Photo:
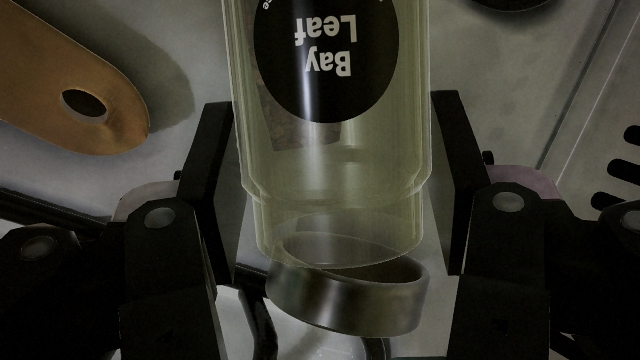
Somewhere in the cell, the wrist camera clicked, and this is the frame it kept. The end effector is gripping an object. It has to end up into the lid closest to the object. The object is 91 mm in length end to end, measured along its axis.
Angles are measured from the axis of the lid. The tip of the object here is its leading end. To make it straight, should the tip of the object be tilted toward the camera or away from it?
The tip should be tilted 8° toward the camera.
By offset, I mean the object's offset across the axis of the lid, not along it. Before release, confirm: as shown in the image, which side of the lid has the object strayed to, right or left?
Left
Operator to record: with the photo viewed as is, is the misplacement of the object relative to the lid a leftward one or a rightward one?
Leftward
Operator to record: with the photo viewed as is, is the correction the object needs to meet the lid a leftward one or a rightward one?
Rightward
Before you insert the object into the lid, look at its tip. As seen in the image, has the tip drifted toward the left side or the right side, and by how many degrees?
The right side, 15 degrees
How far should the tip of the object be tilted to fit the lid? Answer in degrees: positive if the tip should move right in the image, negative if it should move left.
-15°
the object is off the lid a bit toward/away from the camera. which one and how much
toward, 26.3 mm
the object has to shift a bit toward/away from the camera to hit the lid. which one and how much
away, 26.3 mm
